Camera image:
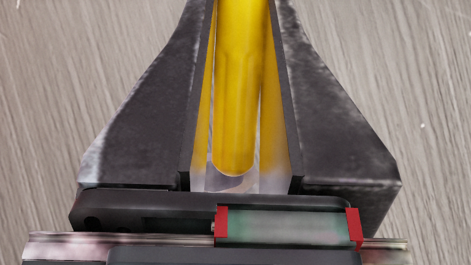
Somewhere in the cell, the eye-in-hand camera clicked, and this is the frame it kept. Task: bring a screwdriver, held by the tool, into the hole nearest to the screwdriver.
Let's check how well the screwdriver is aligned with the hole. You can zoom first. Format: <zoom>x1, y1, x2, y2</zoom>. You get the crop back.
<zoom>110, 0, 370, 260</zoom>
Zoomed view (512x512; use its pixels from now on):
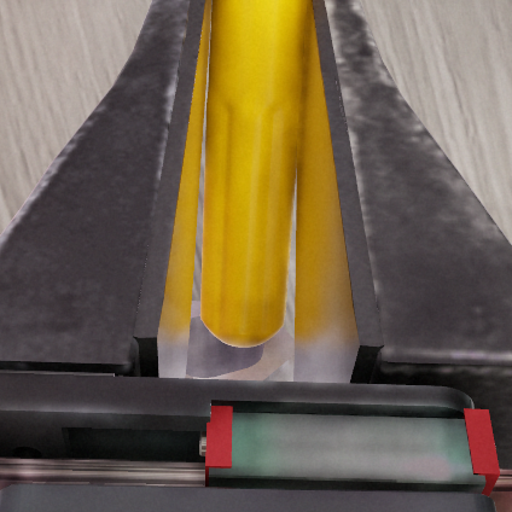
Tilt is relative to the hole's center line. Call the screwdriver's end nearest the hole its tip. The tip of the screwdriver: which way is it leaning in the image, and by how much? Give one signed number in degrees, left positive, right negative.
4°
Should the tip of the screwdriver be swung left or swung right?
It should be swung right.
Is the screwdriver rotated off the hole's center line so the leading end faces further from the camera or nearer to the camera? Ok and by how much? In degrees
4 deg nearer
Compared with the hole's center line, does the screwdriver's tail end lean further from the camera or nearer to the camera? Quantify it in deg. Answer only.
4 deg further
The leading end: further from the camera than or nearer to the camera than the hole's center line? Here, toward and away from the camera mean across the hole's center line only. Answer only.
Nearer
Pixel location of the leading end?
x=242, y=341
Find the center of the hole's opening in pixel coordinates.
x=211, y=343
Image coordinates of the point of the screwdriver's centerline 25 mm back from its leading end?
x=248, y=221
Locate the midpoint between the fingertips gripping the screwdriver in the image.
x=255, y=37
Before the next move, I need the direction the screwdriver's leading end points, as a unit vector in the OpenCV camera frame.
[-0.05, 0.90, 0.43]
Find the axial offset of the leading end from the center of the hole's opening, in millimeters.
2.7
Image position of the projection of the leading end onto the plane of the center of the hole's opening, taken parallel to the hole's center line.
x=242, y=352
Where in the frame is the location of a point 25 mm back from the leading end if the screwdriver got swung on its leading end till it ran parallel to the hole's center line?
x=238, y=225
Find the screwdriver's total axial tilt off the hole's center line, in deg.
5
